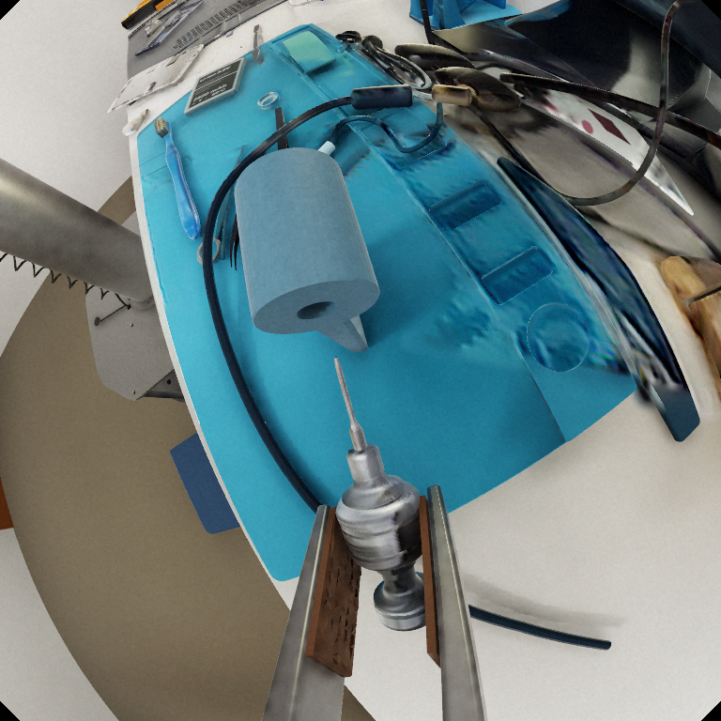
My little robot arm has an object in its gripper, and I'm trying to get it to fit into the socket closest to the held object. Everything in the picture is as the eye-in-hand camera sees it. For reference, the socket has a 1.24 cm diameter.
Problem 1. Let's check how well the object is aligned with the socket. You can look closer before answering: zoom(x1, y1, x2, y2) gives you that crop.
zoom(180, 250, 430, 500)
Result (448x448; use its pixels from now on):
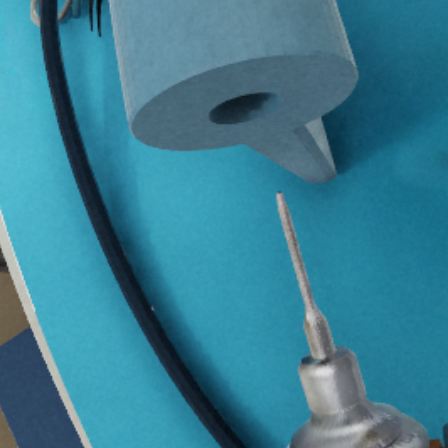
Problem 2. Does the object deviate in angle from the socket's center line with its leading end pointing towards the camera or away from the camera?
Towards
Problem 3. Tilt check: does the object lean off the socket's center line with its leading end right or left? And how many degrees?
1.0° left
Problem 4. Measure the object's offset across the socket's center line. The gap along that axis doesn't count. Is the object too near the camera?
Yes
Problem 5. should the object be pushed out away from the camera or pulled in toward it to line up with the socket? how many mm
pushed out away from the camera, 4 mm
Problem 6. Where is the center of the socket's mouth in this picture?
[245, 109]
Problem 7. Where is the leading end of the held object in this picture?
[278, 191]
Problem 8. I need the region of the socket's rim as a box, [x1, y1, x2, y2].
[208, 92, 282, 124]
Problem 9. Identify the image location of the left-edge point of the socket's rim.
[208, 118]
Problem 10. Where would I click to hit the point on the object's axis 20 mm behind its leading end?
[313, 317]
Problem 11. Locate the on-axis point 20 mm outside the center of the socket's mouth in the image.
[275, 228]
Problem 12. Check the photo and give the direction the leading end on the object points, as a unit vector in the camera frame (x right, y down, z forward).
[-0.26, -0.96, -0.06]
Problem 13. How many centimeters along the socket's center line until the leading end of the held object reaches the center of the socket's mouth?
1.5 cm
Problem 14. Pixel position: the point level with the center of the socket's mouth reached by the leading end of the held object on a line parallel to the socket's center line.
[255, 98]
